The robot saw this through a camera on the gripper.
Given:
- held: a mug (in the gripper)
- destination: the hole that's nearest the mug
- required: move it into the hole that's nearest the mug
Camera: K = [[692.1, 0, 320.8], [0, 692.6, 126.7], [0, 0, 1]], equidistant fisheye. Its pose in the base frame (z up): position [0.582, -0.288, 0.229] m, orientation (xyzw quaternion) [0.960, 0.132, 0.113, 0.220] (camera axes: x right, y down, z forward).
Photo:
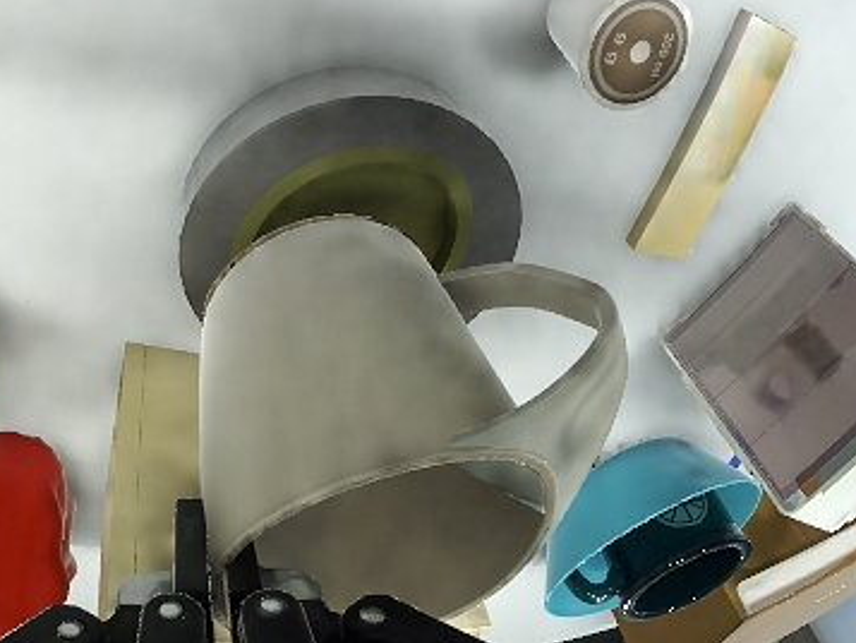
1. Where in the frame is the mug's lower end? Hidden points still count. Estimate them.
(319, 315)
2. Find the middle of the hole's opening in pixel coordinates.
(357, 258)
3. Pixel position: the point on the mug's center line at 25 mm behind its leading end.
(332, 364)
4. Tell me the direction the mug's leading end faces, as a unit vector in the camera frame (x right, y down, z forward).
[-0.17, -0.39, 0.90]
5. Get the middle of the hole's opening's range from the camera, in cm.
26.3 cm
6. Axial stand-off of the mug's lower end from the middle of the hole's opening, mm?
29.0 mm
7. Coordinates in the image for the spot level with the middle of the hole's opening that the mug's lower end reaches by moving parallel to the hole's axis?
(307, 263)
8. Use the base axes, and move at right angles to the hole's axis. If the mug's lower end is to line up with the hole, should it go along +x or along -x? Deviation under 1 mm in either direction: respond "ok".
+x
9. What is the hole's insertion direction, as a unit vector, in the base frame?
[0.00, 0.00, -1.00]
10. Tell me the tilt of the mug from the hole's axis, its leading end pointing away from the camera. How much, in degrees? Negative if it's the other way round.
+4
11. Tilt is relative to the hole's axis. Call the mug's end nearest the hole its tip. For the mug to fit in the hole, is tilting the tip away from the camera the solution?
No
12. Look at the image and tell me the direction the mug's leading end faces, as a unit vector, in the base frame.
[0.01, -0.06, -1.00]
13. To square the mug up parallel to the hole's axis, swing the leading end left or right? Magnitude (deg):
1° right
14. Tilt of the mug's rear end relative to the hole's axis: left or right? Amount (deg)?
1° right
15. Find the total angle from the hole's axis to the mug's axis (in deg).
4
